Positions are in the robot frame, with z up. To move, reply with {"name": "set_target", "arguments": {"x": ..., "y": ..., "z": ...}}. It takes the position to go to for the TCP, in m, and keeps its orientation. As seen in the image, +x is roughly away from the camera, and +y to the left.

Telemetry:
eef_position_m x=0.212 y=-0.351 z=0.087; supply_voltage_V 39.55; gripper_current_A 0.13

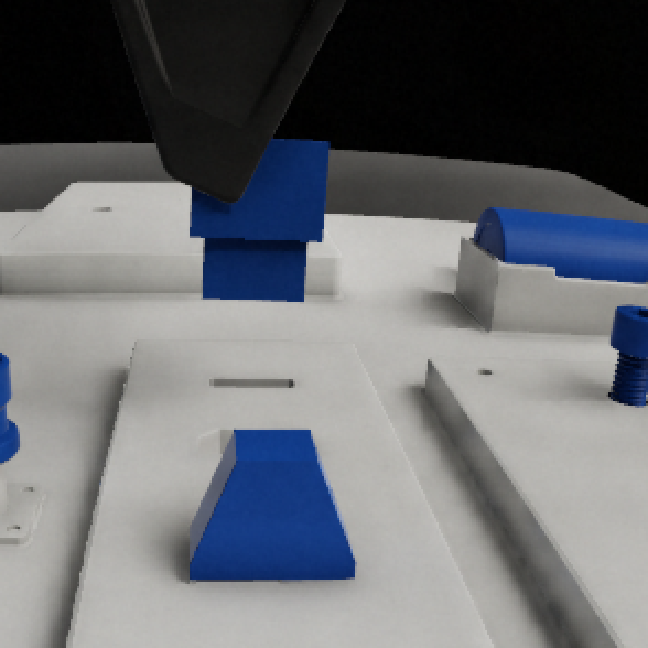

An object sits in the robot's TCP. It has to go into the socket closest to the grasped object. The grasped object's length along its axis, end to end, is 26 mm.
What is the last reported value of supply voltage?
39.55 V
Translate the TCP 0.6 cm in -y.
{"name": "set_target", "arguments": {"x": 0.212, "y": -0.357, "z": 0.087}}
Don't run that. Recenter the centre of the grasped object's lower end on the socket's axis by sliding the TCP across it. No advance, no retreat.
{"name": "set_target", "arguments": {"x": 0.204, "y": -0.352, "z": 0.087}}
